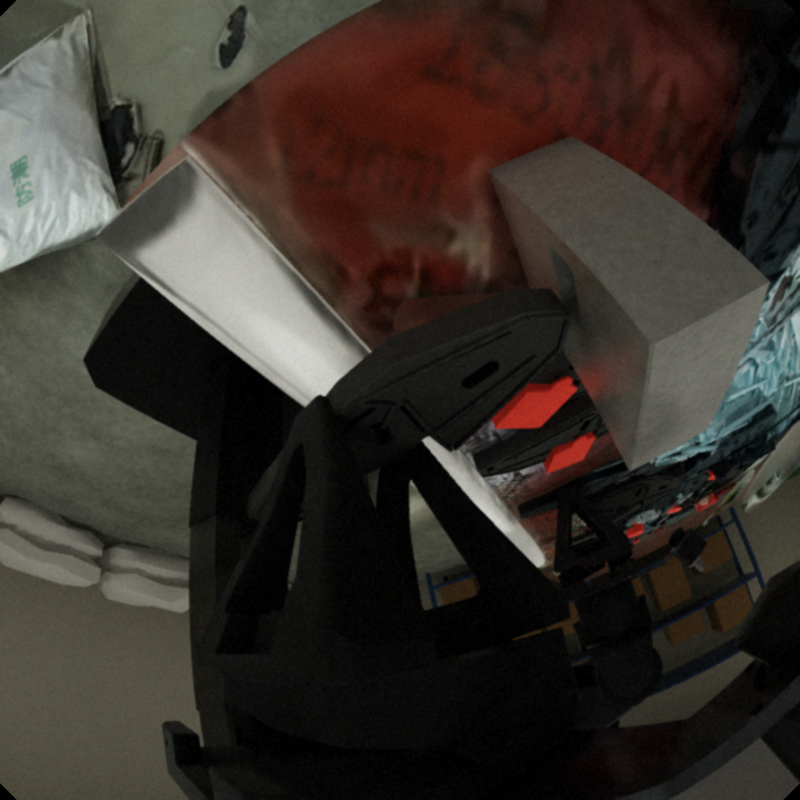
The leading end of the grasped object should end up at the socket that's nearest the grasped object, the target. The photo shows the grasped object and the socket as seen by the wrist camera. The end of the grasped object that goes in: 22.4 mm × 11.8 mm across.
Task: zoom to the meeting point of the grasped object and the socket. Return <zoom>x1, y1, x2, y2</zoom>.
<zoom>220, 110, 640, 530</zoom>
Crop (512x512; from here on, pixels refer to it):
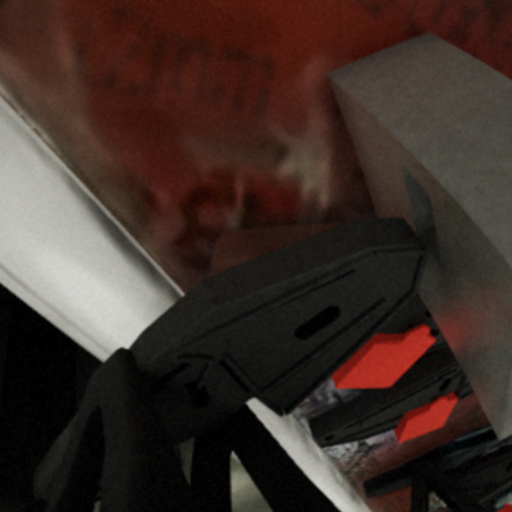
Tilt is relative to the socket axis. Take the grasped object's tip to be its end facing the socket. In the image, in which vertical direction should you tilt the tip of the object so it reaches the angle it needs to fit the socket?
Down
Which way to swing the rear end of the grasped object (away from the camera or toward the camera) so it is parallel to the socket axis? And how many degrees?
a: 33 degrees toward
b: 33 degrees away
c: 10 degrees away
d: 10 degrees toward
d
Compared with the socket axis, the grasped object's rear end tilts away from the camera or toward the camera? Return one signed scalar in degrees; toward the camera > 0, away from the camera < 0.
-10
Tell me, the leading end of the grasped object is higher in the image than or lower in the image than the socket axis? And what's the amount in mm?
2.8 mm lower
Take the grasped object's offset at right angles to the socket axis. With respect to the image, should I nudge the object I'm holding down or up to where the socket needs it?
up
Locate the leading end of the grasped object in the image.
(416, 234)
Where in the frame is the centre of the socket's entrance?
(422, 217)
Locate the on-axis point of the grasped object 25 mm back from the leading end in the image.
(326, 299)
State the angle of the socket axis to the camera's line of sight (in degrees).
75
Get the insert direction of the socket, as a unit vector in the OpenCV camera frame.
[0.87, -0.41, -0.26]
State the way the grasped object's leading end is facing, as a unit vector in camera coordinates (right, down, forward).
[0.72, -0.54, -0.44]
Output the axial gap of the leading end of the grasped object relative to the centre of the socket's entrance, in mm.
2.9
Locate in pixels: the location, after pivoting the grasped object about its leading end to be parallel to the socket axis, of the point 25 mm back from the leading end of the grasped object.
(314, 283)
